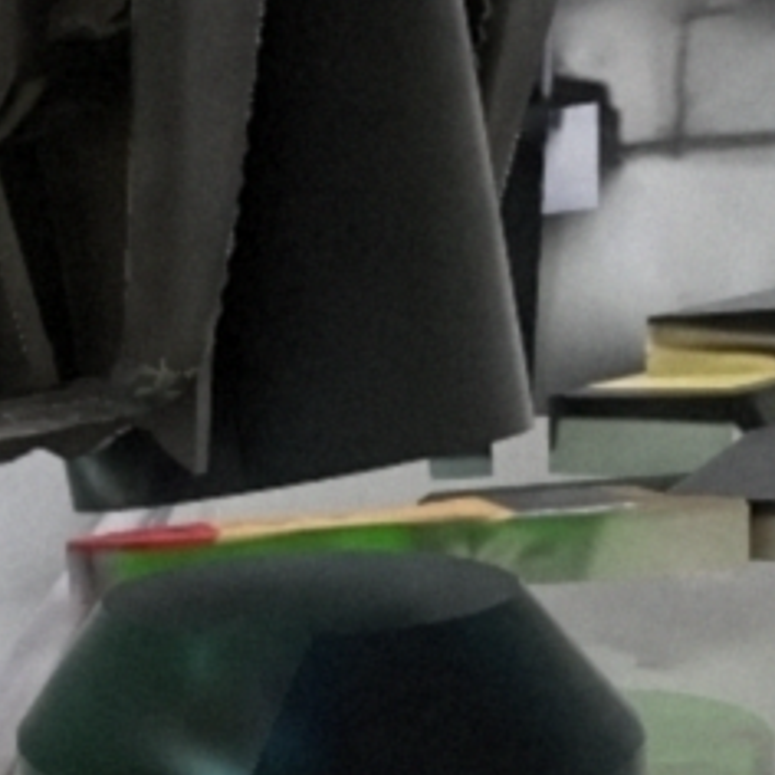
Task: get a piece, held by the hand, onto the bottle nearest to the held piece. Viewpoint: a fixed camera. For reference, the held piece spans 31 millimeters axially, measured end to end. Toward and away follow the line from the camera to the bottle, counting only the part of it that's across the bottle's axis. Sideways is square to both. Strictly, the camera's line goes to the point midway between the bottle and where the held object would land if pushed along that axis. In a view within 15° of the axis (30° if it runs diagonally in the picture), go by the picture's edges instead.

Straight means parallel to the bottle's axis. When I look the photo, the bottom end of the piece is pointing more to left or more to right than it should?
right

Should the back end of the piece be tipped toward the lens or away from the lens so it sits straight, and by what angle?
Toward the lens, 4.2°

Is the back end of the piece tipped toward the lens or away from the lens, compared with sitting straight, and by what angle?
Away from the lens, 4.2°
